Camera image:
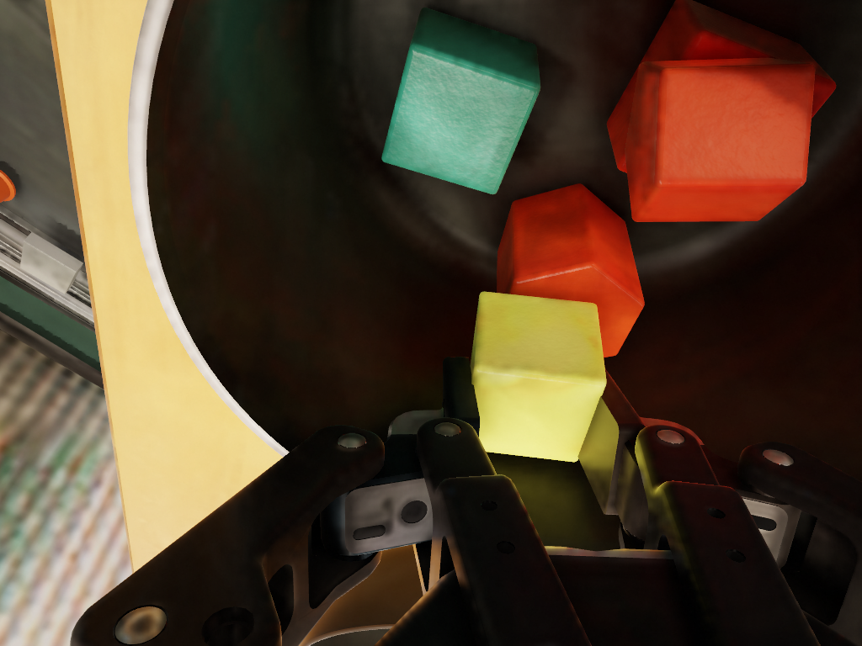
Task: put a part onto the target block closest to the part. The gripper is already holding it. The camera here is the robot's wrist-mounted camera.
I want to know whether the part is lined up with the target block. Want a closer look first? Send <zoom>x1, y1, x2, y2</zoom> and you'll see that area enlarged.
<zoom>330, 210, 760, 640</zoom>
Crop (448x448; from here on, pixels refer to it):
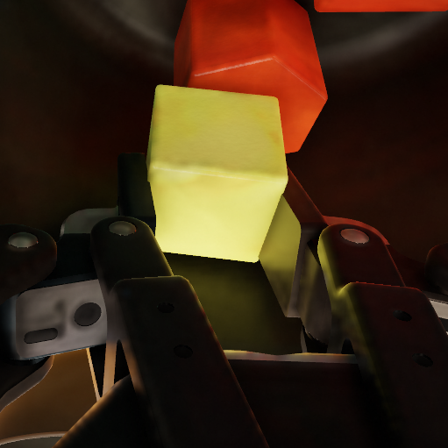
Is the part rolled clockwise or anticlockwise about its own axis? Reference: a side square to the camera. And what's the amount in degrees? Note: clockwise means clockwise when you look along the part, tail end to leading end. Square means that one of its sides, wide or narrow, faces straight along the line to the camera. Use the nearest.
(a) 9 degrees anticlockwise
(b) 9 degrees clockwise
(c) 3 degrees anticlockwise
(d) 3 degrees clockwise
b
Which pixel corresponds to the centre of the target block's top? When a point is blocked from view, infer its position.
[248, 115]
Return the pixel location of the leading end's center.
[207, 134]
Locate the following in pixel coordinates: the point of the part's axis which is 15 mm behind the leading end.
[207, 176]
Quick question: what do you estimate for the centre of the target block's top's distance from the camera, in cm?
17.7 cm
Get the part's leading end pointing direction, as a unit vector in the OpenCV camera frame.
[0.11, -0.69, 0.72]
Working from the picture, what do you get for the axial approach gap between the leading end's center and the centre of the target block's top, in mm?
6.8
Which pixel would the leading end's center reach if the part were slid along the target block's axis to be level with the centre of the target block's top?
[206, 116]
